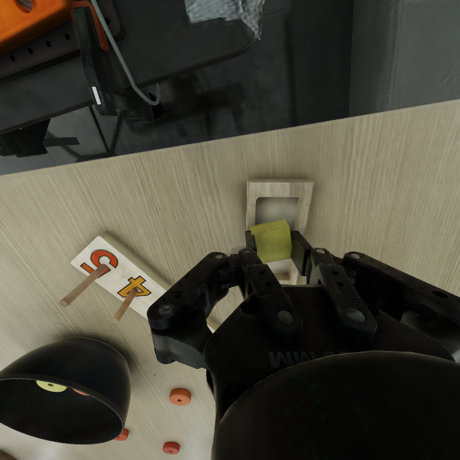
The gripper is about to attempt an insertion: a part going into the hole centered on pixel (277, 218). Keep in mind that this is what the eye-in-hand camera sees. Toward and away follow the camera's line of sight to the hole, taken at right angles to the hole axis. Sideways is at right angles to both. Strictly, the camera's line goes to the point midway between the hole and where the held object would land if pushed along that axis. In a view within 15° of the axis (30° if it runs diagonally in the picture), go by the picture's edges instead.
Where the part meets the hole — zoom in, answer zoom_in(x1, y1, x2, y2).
zoom_in(190, 160, 330, 300)
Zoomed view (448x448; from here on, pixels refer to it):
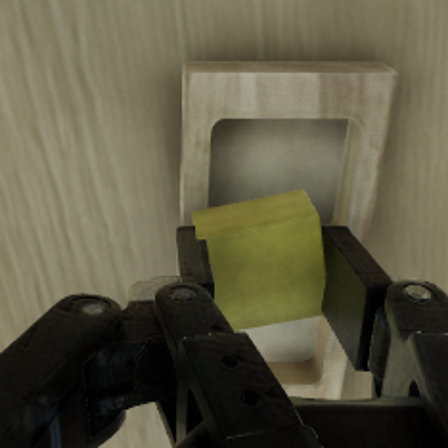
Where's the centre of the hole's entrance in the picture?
(280, 186)
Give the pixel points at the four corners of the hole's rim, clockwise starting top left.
(211, 118), (364, 119), (342, 248), (204, 247)
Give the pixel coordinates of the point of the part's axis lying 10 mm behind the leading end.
(260, 264)
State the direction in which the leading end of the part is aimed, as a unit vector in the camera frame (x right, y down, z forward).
[0.03, -0.44, 0.90]
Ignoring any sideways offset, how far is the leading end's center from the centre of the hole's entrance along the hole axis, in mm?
3 mm
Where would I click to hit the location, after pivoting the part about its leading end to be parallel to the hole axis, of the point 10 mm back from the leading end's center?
(260, 264)
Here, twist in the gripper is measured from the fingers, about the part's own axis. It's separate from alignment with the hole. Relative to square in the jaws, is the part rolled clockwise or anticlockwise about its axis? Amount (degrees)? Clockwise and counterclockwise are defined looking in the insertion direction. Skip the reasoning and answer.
anticlockwise, 13 degrees
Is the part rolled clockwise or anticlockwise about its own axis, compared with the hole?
anticlockwise
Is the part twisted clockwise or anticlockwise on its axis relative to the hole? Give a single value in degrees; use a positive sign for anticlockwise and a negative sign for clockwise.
+14
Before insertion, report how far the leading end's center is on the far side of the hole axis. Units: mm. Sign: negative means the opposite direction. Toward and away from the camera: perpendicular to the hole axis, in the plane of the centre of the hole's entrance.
+13
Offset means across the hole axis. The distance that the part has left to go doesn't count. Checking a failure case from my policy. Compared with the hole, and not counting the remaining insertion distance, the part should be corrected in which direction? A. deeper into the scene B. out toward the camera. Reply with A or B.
B
